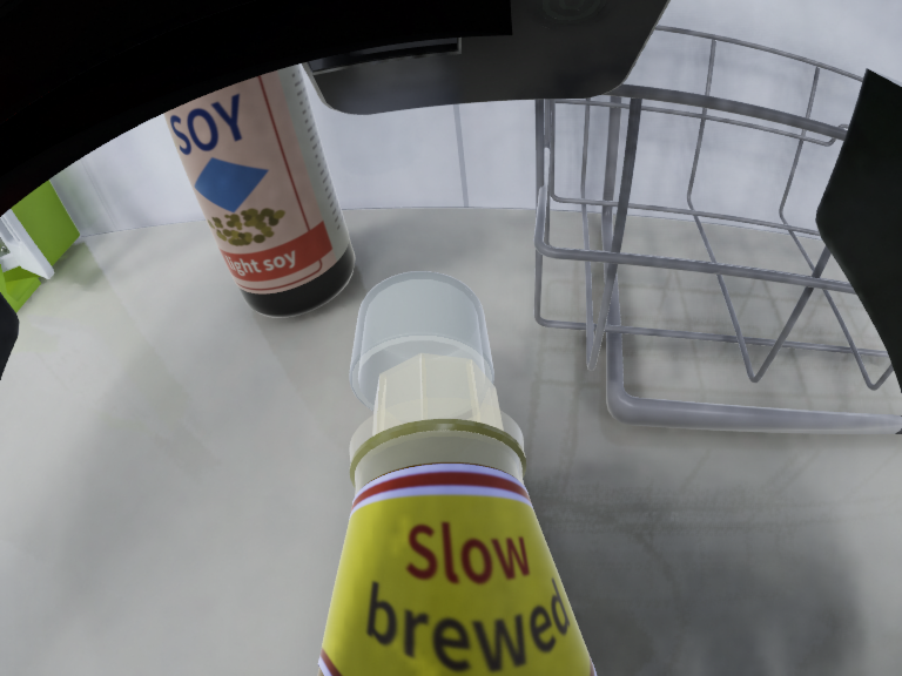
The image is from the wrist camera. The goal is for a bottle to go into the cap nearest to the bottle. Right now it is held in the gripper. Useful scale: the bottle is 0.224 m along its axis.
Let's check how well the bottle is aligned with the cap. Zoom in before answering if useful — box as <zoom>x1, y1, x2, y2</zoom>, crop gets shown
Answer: <zoom>110, 146, 640, 676</zoom>
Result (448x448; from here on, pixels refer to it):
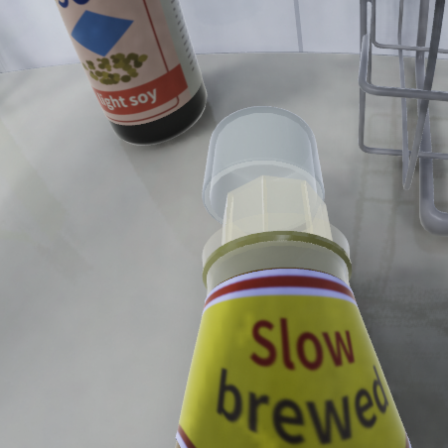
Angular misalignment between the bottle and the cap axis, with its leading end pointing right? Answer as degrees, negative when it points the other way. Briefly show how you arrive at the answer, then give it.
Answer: Leading end at (273, 212)
50 mm back along its center line: (287, 414)
If it were straight, that would be at (282, 418)
The difference has a component of 5.1 px right
At about 5.41 px/mm, that's 5.1 / 5.41 = 0.9 mm
Its back end leans asin(0.9 / 50) = 1° that way, so its leading end points left
Answer: -1
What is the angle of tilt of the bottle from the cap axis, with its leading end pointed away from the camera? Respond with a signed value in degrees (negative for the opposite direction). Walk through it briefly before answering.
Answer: If it were straight, the bottle would be seen about 54° from end-on
It's seen about 48° from end-on
Its back end leans 54 - 48 = 6° toward the camera, so its leading end points away from the camera
Answer: 6
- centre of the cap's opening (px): (263, 201)
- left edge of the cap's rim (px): (209, 202)
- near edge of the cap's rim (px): (262, 164)
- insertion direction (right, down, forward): [-0.05, -0.72, 0.69]
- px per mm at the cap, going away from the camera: 2.4
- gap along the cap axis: 3.6 mm
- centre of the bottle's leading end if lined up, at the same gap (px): (263, 212)
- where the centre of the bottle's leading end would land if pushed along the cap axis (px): (273, 201)
